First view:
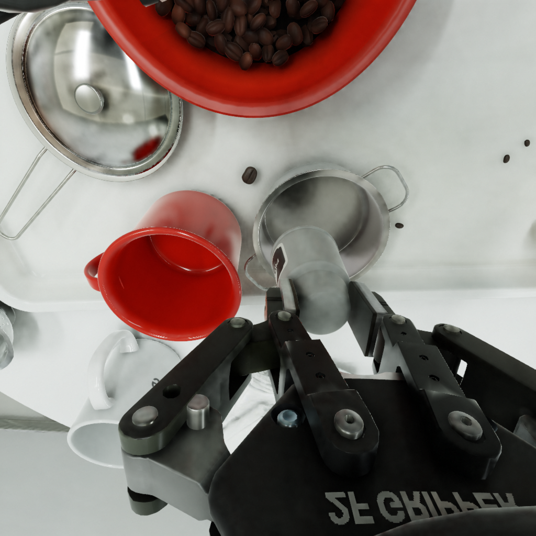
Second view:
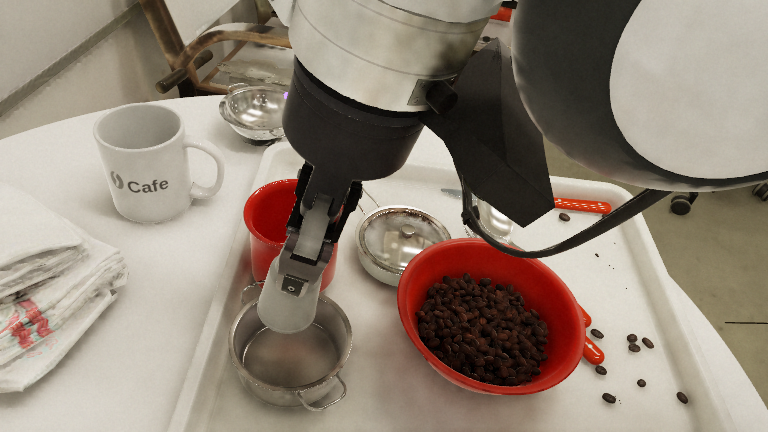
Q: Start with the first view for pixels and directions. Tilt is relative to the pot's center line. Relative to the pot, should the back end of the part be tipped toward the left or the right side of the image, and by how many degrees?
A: Toward the left side, 3.7 degrees
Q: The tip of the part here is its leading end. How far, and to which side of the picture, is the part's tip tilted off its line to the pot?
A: 3.7° to the left
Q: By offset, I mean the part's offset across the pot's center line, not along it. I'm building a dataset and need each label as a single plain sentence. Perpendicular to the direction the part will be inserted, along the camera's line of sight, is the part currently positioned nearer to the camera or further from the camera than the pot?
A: It is positioned further from the camera.
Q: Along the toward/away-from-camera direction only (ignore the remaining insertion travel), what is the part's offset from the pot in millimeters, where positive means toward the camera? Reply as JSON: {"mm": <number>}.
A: {"mm": -2.8}
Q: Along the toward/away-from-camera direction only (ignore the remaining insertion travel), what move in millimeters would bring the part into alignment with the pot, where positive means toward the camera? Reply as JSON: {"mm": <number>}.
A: {"mm": 2.8}
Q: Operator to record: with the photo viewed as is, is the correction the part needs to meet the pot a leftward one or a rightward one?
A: Rightward
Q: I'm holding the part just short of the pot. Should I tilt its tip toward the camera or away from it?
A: Toward the camera.
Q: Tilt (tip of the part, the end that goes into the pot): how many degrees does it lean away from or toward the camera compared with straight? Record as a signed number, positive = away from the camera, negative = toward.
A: 7.7°
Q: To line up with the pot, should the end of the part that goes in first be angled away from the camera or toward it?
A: toward
